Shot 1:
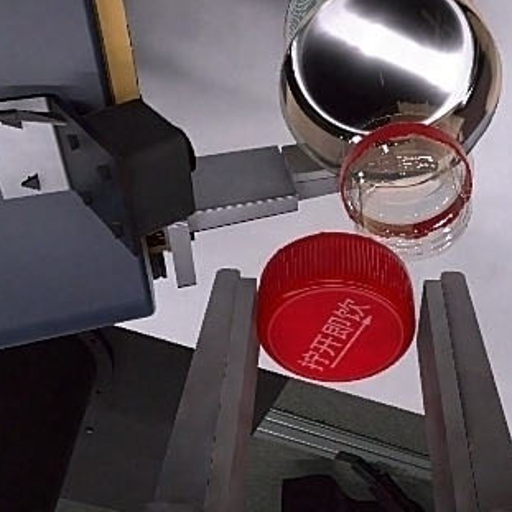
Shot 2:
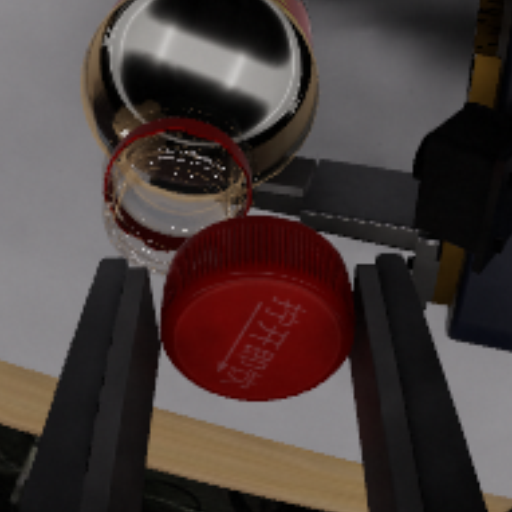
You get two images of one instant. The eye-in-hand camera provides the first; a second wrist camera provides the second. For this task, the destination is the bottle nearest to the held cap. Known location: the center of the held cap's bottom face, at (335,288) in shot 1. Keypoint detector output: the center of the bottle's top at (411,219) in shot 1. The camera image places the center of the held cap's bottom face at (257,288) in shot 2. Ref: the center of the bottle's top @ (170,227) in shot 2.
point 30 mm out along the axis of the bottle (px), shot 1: (428,321)
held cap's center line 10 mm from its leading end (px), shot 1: (335,326)
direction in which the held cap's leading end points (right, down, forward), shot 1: [0.01, -0.62, 0.79]
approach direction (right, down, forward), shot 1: [-0.01, -0.61, 0.79]
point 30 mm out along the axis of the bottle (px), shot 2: (147,345)
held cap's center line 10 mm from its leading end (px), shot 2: (257,332)
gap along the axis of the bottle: 19.2 mm
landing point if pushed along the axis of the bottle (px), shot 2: (259,219)
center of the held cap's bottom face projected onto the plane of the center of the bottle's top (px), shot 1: (333,226)
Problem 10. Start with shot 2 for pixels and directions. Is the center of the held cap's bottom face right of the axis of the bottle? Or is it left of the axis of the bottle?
right
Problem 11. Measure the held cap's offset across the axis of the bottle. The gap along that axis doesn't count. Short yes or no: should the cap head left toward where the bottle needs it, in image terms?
Yes
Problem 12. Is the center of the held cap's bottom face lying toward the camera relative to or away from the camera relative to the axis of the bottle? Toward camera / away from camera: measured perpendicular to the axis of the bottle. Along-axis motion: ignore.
toward
